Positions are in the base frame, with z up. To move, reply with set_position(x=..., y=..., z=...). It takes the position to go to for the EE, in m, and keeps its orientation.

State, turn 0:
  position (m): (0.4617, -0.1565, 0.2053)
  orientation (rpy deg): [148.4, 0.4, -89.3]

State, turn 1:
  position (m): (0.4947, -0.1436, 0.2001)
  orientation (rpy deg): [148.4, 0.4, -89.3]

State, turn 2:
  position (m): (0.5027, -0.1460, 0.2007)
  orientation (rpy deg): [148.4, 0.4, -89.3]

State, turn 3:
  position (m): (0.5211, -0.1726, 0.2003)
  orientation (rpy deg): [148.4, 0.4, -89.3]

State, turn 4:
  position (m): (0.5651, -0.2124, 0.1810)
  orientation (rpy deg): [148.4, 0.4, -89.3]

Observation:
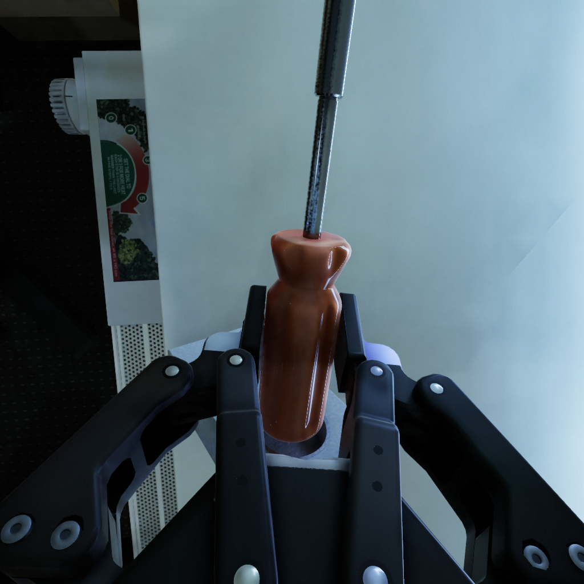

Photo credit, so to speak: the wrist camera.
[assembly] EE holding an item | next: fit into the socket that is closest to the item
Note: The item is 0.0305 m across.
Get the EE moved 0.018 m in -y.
set_position(x=0.5651, y=-0.2304, z=0.1810)
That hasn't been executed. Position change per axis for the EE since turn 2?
(0.0624, -0.0664, -0.0197)
